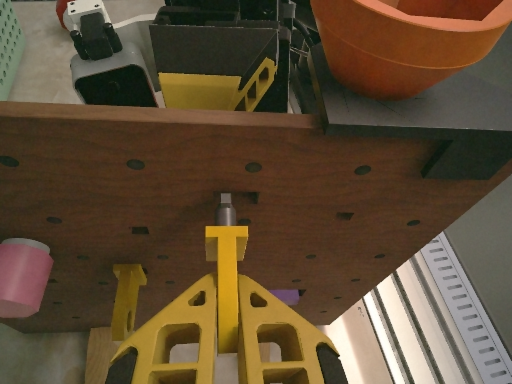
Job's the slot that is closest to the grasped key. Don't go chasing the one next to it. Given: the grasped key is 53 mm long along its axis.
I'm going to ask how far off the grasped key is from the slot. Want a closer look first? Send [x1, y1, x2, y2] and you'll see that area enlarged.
[120, 100, 380, 360]
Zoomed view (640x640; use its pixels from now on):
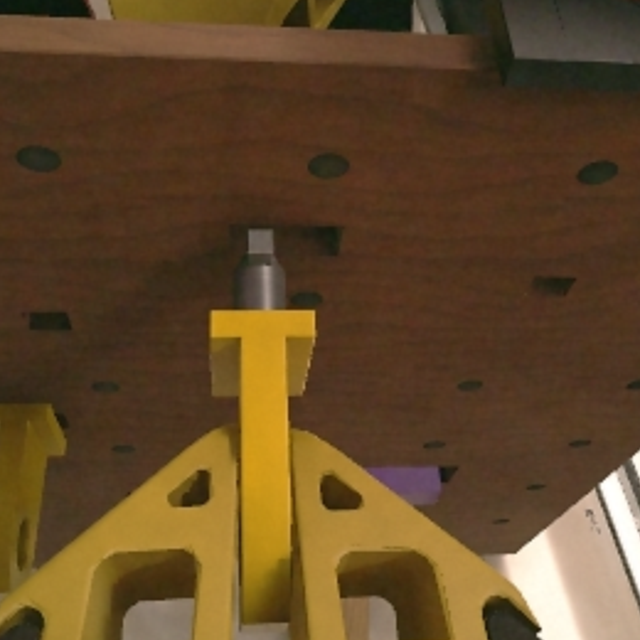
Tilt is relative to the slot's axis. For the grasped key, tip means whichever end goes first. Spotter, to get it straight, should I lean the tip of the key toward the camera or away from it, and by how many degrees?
Away from the camera, 3.3°
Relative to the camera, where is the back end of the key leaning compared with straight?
Away from the camera
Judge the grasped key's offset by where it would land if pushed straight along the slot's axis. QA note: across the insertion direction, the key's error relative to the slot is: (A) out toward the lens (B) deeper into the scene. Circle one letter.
A
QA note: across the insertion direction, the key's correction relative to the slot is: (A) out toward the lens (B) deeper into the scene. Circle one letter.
B
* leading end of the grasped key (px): x=258, y=254
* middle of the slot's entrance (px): x=285, y=240
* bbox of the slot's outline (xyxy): [229, 224, 343, 255]
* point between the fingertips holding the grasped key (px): x=261, y=444
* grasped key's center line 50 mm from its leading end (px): x=263, y=604
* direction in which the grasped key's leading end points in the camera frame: [-0.06, -0.87, 0.49]
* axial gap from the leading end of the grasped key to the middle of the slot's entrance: 0.46 cm
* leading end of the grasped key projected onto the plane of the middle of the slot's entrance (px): x=258, y=229
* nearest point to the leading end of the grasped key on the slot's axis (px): x=285, y=264
